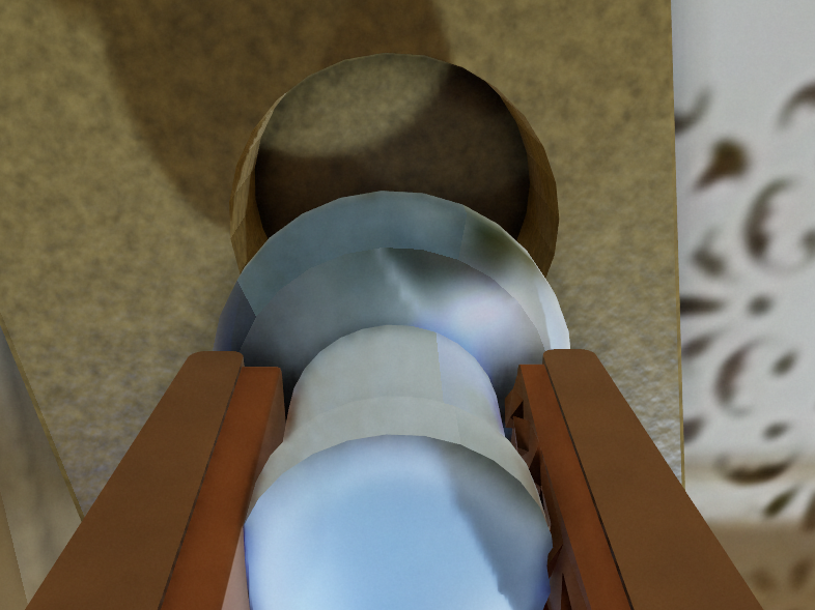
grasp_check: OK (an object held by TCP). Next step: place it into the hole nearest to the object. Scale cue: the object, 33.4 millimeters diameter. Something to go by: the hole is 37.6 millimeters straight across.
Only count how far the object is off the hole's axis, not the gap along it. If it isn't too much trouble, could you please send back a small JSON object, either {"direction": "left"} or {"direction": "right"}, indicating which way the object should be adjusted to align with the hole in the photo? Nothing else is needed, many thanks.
{"direction": "right"}
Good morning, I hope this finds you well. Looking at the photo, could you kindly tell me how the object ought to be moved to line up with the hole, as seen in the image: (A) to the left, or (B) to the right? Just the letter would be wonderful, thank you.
B
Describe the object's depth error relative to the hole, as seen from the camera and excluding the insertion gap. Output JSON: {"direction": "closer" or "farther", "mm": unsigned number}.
{"direction": "farther", "mm": 8.4}
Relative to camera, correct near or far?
Near
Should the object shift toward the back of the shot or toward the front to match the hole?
Toward the front
